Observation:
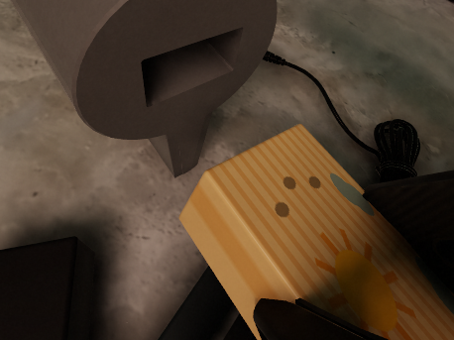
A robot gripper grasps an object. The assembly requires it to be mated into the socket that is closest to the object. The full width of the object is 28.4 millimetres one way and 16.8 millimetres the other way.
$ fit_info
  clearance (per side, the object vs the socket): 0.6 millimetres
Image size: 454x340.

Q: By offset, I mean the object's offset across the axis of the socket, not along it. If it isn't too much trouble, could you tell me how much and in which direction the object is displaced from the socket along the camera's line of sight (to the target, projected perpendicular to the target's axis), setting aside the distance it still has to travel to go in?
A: 7.2 mm toward the camera
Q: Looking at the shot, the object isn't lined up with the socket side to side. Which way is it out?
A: Left
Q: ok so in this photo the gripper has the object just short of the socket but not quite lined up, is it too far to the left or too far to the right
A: too far to the left
